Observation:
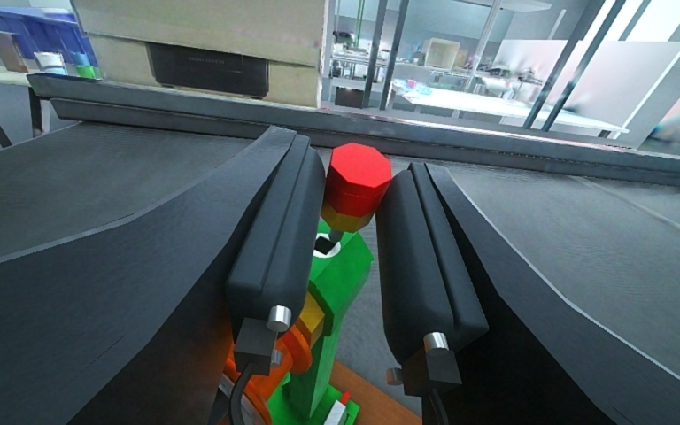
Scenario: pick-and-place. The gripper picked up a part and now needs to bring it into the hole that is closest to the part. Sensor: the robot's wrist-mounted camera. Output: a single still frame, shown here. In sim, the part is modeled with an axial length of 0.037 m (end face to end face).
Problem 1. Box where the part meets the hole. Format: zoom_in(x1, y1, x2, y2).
zoom_in(270, 160, 420, 310)
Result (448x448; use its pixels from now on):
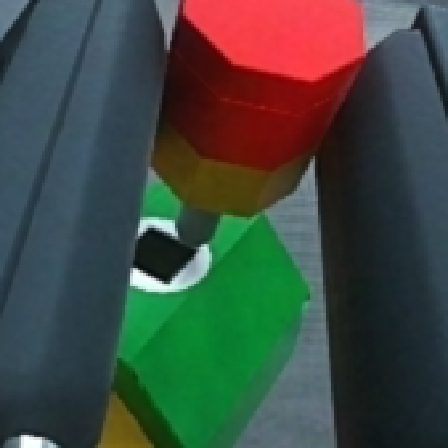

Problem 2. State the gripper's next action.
Swing the part's top 5.9 deg left and 16.0 deg away from the camera, pivoting on its leading end. Move the part 3.8 mm left and 2.1 mm towards the camera. Then slide it straight in.
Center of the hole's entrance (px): [158, 253]
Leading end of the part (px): [192, 236]
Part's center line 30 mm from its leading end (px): [254, 65]
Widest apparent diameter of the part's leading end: 37 px
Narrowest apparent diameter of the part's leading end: 31 px
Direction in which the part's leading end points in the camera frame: [-0.21, 0.61, 0.76]
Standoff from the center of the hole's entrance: 1.6 mm
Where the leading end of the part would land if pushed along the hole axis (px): [190, 245]
